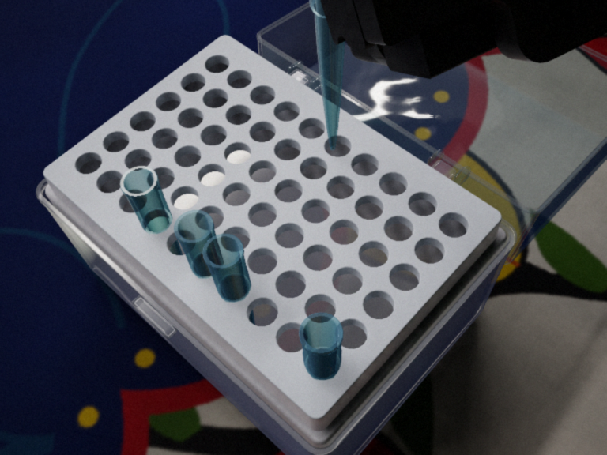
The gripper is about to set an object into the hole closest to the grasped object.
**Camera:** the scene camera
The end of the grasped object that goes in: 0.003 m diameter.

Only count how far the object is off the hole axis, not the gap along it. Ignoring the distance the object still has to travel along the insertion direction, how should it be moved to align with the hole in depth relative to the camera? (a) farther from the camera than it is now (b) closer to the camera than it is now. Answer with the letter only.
a

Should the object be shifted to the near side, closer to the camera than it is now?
No

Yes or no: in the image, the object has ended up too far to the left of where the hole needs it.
Yes
